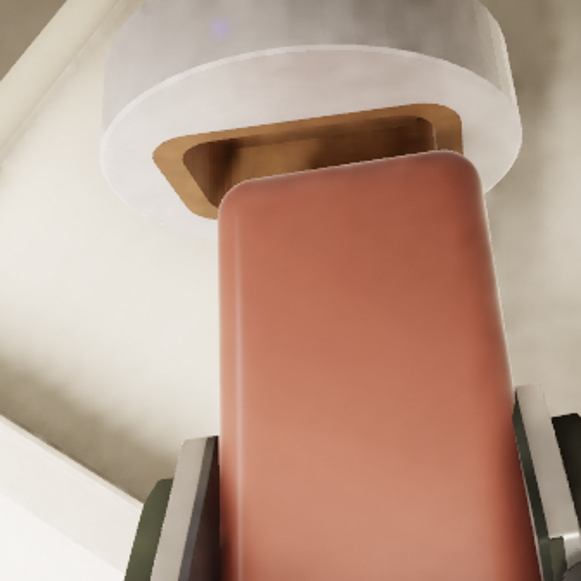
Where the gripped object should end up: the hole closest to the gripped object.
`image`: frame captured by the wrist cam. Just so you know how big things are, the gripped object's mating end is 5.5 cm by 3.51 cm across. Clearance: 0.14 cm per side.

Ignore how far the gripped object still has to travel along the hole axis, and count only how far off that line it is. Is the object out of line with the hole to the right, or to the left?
right
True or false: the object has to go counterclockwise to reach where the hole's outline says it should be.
False.
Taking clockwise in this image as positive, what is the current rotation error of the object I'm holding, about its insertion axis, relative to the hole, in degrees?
-3.3°
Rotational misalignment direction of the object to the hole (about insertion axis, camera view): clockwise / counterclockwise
counterclockwise
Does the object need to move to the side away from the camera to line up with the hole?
Yes
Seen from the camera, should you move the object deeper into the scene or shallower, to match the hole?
Deeper
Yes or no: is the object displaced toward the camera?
Yes
